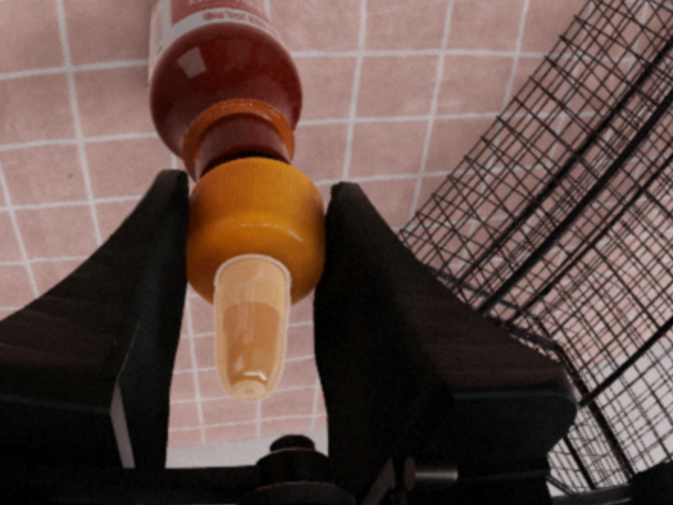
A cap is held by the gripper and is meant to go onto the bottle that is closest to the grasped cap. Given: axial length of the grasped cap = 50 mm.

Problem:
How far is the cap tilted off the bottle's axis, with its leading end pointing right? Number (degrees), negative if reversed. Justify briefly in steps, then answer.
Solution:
Leading end at [255, 213]
30 mm back along its center line: [254, 311]
If it were straight, that would be at [278, 304]
The difference has a component of 24.9 px left
At about 5.13 px/mm, that's 24.9 / 5.13 = 4.9 mm
Its back end leans asin(4.9 / 30) = 9° that way, so its leading end points right
Final answer: +9
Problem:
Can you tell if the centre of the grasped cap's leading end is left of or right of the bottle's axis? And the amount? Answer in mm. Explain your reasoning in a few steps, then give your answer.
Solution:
Leading end at [255, 213], bottle at [247, 187]
Gap along the axis ≈ 11.2 mm
Pushed straight on, it lands at [248, 186]
Its miss has a component of 1.8 px right
Scale that way ≈ 3.99 px/mm
Offset = 1.8 / 3.99 = 0.5 mm
Final answer: right, 0.5 mm
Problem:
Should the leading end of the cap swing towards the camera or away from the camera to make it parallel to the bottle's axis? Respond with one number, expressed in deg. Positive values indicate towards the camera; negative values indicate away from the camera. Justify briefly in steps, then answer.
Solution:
If it were straight, the cap would be seen about 38° from end-on
It's seen about 40° from end-on
Its back end leans 40 - 38 = 2° away from the camera, so its leading end points towards the camera
Final answer: -2
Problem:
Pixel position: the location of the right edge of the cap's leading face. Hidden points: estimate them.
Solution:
[323, 203]
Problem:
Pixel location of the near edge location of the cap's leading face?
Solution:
[241, 157]
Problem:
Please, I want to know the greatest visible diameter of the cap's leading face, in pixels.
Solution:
137 px
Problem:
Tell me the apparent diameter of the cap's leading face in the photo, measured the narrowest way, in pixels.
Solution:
105 px
